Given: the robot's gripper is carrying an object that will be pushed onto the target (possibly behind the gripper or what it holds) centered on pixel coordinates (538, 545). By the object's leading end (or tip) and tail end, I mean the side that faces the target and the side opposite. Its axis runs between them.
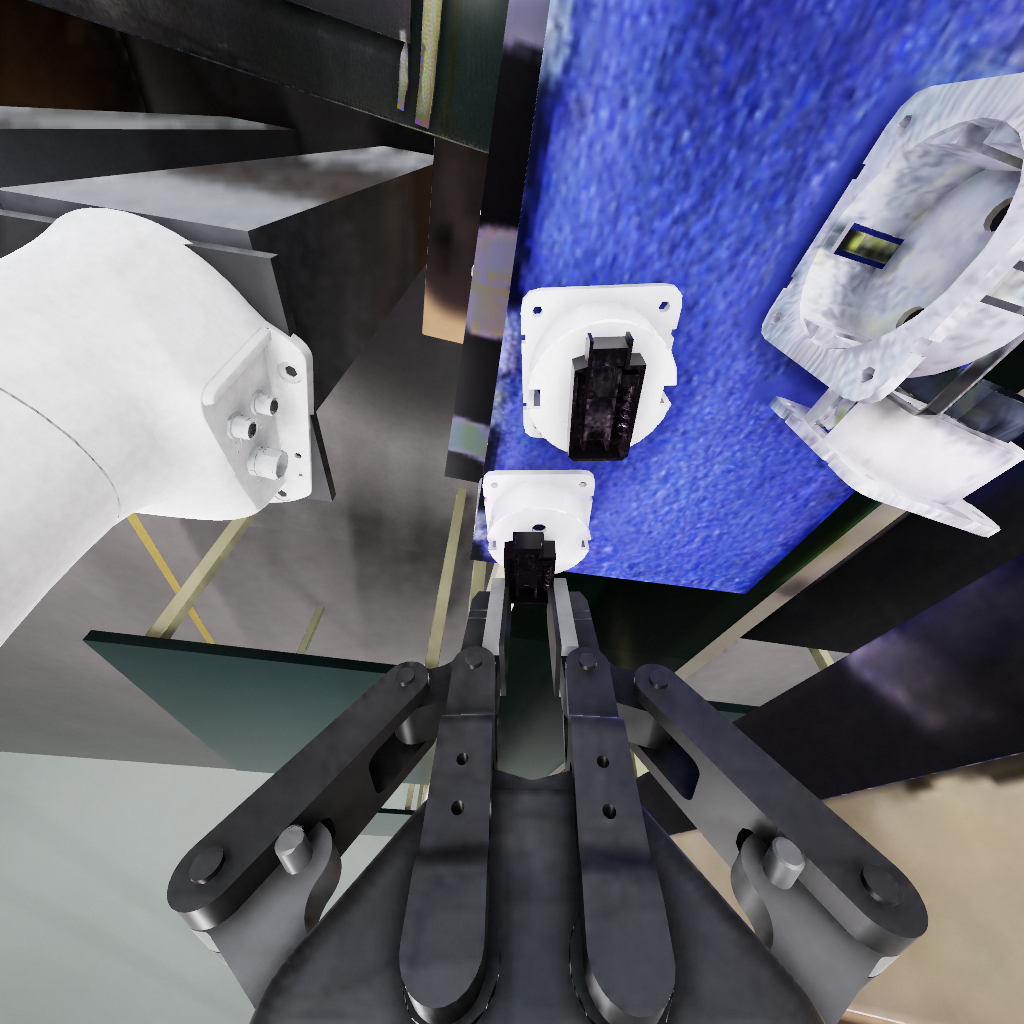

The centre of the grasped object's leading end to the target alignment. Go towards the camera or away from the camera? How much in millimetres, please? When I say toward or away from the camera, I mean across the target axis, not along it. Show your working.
Leading end at (529, 562), target at (538, 545)
Gap along the axis ≈ 12.2 mm
Pushed straight on, it lands at (529, 537)
Its miss has a component of 8.0 px towards the camera
Scale that way ≈ 1.67 px/mm
Offset = 8.0 / 1.67 = 4.8 mm
Answer: 4.8 mm away
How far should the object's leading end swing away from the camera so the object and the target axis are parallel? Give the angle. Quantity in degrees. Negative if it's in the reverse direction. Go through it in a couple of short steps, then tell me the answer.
If it were straight, the object would be seen about 52° from end-on
It's seen about 52° from end-on
Its tail end leans 52 - 52 = 0°
Answer: 0
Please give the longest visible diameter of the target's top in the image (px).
103
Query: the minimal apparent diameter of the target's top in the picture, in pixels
68
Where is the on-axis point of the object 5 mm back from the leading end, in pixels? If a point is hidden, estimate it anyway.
(529, 573)
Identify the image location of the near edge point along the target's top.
(538, 507)
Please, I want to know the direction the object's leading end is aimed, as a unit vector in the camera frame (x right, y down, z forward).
[0.03, -0.71, 0.71]
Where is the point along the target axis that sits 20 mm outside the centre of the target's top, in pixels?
(539, 587)
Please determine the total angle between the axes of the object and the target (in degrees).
1
